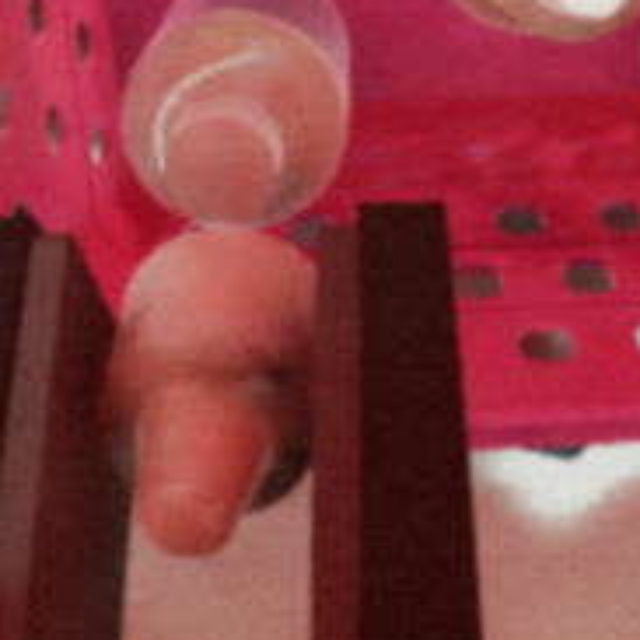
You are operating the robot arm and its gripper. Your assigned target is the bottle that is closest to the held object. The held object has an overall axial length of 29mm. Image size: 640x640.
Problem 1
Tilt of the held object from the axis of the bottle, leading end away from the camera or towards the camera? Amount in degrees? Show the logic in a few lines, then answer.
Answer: If it were straight, the held object would be seen about 30° from end-on
It's seen about 31° from end-on
Its tail end leans 31 - 30 = 1° away from the camera, so its leading end points towards the camera
Final answer: 1 deg towards
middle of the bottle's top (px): (219, 172)
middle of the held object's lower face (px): (230, 322)
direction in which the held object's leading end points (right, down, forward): [0.08, -0.46, 0.88]
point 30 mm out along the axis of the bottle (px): (184, 290)
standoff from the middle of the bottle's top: 33.8 mm
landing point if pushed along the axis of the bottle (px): (259, 182)
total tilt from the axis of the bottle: 1 deg
